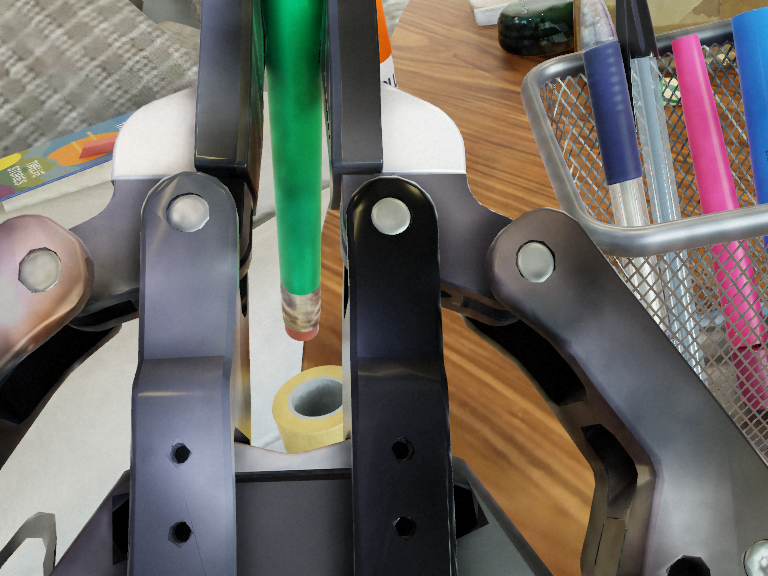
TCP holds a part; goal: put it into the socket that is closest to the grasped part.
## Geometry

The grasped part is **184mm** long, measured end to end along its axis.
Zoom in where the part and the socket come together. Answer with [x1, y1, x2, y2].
[110, 190, 400, 480]
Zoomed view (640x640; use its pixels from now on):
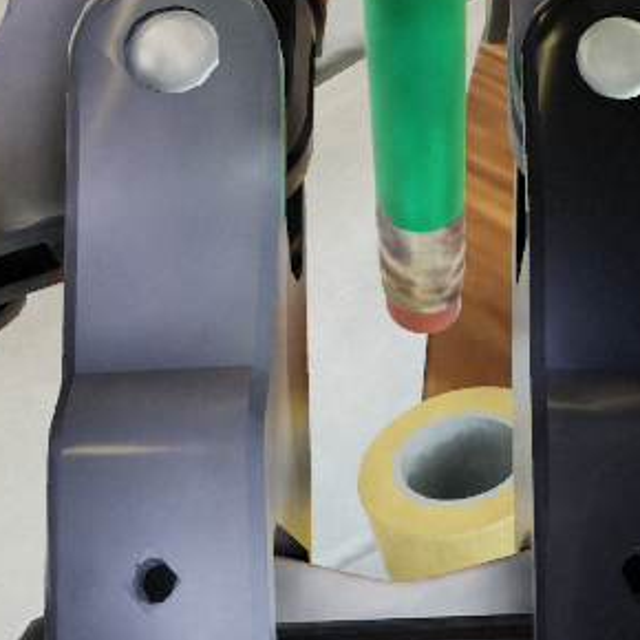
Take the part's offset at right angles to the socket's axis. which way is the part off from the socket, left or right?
right
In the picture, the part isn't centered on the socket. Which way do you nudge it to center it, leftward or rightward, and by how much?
Leftward, 1.2 mm
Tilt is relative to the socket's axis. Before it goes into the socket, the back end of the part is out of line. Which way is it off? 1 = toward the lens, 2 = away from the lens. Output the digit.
1
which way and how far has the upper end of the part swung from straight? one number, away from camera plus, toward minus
-27°
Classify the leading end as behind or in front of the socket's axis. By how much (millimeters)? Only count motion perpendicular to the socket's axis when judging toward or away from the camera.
Behind, 1.4 mm
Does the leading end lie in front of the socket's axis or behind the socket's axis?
Behind
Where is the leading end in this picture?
(423, 305)
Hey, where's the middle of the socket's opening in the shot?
(461, 458)
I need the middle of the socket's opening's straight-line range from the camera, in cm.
24.2 cm
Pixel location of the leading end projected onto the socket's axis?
(415, 315)
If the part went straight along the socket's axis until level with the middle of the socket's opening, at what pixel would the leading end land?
(468, 447)
